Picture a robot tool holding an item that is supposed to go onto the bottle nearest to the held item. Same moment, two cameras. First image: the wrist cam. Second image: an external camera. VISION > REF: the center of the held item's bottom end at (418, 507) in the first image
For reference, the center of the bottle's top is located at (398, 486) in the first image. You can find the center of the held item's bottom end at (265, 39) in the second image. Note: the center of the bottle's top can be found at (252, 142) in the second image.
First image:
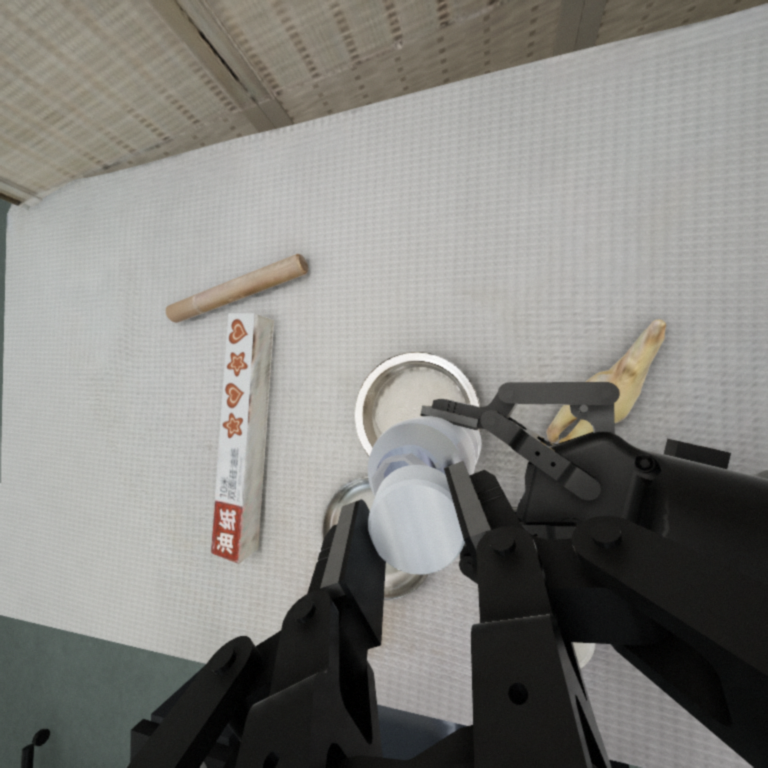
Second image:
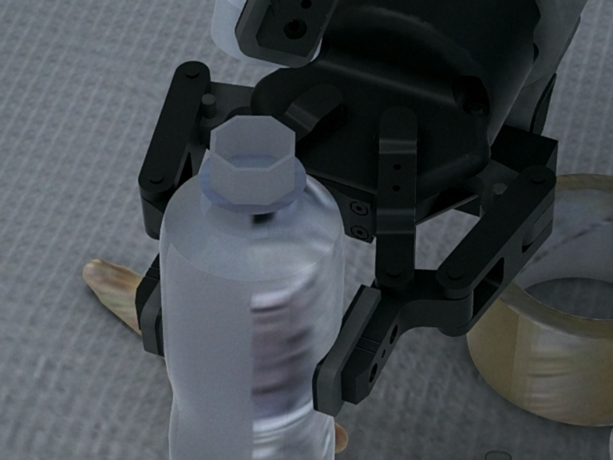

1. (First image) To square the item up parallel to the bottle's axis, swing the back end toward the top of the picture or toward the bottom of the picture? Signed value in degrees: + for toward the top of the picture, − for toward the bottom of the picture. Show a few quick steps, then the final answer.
Leading end at (418, 507)
10 mm back along its center line: (417, 520)
If it were straight, that would be at (411, 516)
The difference has a component of 3.7 px toward the bottom of the picture
At about 3.06 px/mm, that's 3.7 / 3.06 = 1.2 mm
Its back end leans asin(1.2 / 10) = 7° that way, so its leading end points toward the top of the picture
Answer: 7

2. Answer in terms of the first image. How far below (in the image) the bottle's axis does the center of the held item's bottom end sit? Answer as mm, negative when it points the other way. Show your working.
Leading end at (418, 507), bottle at (398, 486)
Gap along the axis ≈ 26.3 mm
Pushed straight on, it lands at (431, 489)
Its miss has a component of 1.0 px toward the bottom of the picture
Scale that way ≈ 2.32 px/mm
Offset = 1.0 / 2.32 = 0.4 mm
Answer: 0.4

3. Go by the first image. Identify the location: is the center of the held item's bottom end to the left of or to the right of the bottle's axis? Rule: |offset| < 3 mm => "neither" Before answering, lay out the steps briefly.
Leading end at (418, 507), bottle at (398, 486)
Gap along the axis ≈ 26.3 mm
Pushed straight on, it lands at (431, 489)
Its miss has a component of 32.4 px right
Scale that way ≈ 2.25 px/mm
Offset = 32.4 / 2.25 = 14.4 mm
Answer: right

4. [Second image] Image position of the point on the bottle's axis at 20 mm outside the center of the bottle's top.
(252, 87)

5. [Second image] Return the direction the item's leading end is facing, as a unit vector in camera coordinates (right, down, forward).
[-0.17, 0.82, 0.54]

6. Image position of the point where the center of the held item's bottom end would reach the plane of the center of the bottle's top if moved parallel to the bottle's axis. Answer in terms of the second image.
(264, 111)

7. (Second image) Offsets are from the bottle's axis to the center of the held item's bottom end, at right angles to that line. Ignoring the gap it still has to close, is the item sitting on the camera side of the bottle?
No

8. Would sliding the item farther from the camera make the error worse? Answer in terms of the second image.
Yes
